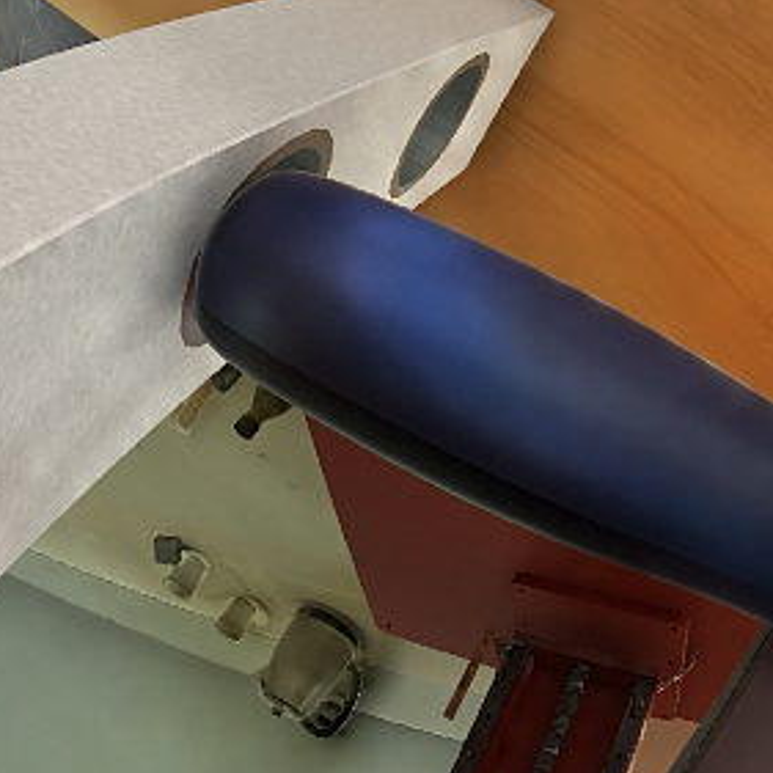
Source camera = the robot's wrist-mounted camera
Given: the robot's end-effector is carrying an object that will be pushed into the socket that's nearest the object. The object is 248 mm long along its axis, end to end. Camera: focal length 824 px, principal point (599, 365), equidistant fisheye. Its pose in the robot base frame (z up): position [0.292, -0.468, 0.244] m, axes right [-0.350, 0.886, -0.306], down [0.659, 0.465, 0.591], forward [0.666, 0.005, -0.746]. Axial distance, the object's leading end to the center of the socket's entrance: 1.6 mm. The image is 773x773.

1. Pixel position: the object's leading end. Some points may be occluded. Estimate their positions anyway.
(220, 241)

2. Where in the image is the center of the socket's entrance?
(258, 239)

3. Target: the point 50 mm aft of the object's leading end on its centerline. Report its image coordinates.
(534, 400)

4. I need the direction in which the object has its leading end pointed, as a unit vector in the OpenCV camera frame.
[-0.89, -0.44, -0.11]

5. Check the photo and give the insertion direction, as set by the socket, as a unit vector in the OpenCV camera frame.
[-0.83, -0.55, -0.09]

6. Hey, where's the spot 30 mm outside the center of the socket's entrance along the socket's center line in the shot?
(407, 340)

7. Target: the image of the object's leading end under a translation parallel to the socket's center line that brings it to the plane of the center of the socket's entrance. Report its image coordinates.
(211, 235)

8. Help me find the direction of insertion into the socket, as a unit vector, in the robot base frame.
[-0.13, -0.99, 0.00]

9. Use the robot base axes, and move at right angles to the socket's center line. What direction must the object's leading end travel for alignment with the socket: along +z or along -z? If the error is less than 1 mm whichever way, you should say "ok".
-z

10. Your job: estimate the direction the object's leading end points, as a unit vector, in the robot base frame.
[-0.06, -0.99, 0.09]

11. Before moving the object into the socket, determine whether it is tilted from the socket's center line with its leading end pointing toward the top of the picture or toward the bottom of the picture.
Down

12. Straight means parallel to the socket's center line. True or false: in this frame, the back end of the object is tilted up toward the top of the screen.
True

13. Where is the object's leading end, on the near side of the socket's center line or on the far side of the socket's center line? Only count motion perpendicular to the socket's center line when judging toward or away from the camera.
Near side

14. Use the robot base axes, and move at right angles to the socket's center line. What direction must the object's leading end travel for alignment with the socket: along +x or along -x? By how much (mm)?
+x, 11.1 mm

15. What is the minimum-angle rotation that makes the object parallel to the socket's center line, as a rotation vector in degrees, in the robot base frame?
[5, -1, -4]
